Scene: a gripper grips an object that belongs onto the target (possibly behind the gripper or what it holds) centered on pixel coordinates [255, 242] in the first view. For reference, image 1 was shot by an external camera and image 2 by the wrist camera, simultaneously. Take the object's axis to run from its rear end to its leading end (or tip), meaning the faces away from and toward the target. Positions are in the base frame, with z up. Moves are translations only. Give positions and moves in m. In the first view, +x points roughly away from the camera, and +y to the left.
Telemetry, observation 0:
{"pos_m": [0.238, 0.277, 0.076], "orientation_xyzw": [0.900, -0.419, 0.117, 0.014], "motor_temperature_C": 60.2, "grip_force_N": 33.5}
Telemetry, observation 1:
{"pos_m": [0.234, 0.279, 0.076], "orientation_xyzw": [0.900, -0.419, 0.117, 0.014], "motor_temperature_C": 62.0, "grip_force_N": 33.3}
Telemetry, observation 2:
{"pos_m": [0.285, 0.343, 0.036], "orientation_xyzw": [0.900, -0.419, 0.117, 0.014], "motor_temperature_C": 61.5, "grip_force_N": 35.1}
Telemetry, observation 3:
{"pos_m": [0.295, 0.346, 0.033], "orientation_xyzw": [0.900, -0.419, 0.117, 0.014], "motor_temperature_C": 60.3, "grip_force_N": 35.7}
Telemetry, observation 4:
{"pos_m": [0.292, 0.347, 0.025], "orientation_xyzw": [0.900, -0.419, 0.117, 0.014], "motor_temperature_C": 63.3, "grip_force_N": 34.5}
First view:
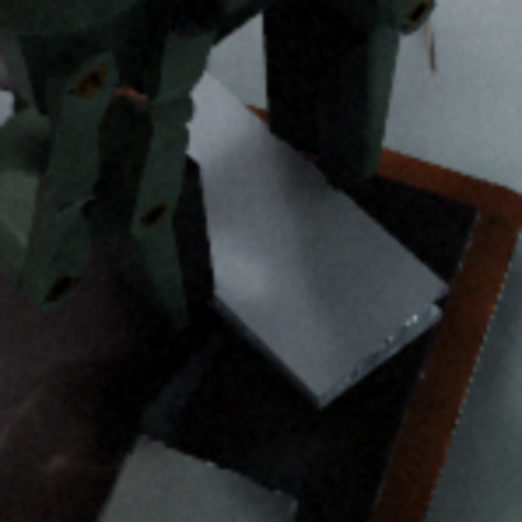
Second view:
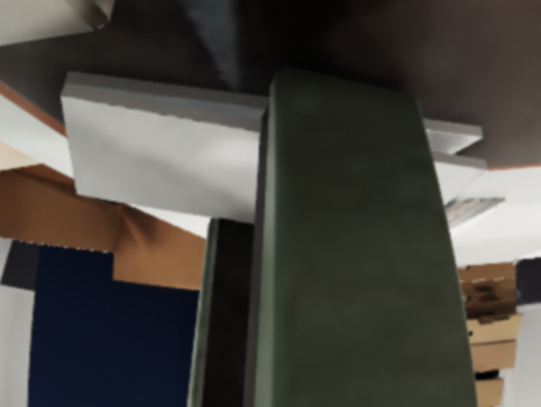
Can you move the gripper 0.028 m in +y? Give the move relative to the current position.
[0.000, 0.028, 0.000]
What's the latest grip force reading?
34.5 N
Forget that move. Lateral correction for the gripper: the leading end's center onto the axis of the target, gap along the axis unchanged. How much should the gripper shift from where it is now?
[0.001, 0.000, 0.000]
